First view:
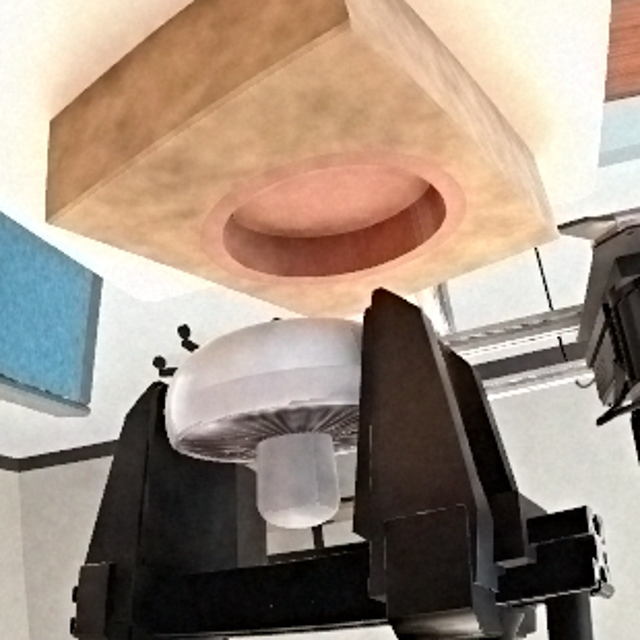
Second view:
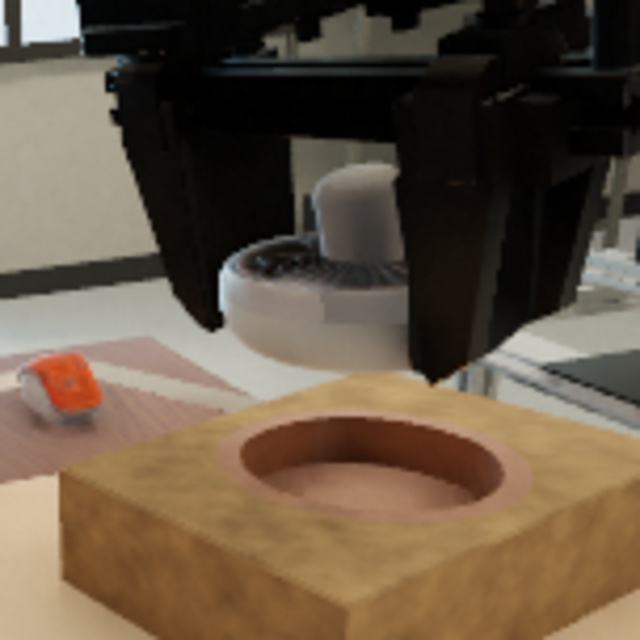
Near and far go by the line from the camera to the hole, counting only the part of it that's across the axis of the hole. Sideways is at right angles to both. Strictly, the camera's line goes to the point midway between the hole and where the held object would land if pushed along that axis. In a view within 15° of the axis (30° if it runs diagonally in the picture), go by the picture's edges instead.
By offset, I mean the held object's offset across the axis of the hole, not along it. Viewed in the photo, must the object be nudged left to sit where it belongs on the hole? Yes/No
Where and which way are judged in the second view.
No
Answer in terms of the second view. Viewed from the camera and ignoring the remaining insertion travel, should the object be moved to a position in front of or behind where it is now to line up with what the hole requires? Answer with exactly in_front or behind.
behind
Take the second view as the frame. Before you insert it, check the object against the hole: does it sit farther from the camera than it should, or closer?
Closer
